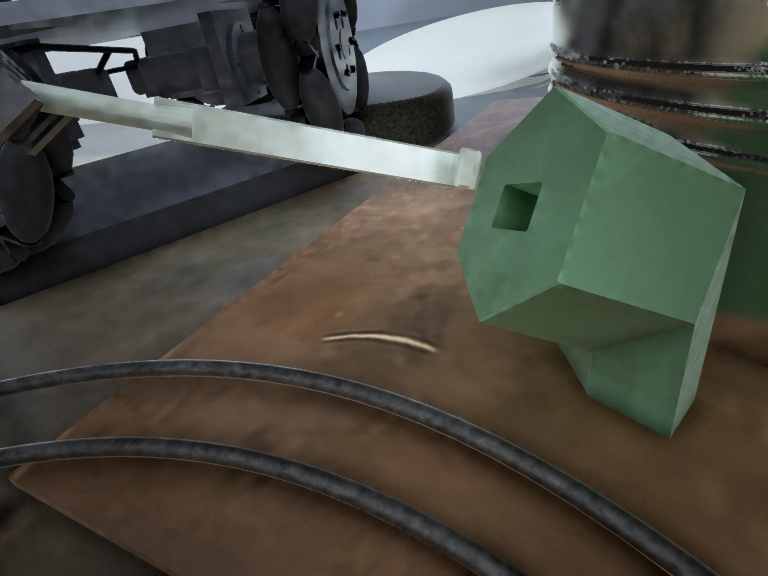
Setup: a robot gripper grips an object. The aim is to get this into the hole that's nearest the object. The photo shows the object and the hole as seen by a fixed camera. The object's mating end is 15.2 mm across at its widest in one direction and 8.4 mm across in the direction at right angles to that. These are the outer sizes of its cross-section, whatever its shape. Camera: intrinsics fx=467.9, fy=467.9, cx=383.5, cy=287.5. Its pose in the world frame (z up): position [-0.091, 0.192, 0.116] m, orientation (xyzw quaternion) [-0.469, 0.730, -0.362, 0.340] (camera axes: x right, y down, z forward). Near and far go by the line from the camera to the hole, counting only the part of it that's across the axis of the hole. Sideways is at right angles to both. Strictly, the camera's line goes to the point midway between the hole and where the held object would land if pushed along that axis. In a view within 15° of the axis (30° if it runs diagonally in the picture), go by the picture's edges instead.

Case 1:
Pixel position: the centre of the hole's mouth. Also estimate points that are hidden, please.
(515, 206)

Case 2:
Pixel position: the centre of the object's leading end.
(473, 171)

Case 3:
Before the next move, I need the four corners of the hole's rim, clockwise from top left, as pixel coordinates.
(504, 184), (543, 181), (526, 231), (491, 227)

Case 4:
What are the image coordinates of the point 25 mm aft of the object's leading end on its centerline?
(370, 153)

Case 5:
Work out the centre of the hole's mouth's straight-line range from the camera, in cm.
13.1 cm

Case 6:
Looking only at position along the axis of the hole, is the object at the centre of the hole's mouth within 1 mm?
no

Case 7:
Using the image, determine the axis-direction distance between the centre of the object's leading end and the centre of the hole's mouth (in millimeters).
18.0

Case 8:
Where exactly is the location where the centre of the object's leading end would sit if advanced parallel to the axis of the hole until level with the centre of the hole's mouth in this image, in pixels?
(537, 194)

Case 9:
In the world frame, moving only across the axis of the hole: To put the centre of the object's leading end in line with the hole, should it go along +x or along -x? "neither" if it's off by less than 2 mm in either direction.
+x

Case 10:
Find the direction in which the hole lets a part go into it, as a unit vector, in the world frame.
[-0.18, -0.85, -0.50]

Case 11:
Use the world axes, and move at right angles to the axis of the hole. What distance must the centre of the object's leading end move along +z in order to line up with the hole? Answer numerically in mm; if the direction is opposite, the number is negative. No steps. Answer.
-5.2

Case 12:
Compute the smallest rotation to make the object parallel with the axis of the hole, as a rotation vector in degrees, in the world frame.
[9, -1, -2]

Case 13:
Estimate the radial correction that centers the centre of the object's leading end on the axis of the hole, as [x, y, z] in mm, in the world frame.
[7.8, 1.4, -5.2]

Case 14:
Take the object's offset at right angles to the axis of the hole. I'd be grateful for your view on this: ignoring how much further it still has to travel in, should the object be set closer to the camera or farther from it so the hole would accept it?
farther

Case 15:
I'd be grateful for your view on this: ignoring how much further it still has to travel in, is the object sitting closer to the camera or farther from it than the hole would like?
closer

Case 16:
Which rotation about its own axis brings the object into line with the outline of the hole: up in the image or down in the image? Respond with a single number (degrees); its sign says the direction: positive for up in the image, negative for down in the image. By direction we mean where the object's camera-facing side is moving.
3

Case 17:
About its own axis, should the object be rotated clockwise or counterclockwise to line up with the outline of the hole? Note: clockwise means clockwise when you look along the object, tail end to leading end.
counterclockwise

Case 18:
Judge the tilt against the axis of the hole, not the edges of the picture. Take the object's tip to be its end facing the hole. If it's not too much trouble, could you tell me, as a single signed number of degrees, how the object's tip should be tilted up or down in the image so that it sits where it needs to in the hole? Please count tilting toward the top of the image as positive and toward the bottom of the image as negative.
-9°

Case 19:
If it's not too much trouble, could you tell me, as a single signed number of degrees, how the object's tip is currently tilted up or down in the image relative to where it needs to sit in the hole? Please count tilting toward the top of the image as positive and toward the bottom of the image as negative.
+9°

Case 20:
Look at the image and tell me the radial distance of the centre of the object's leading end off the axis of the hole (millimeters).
9.5
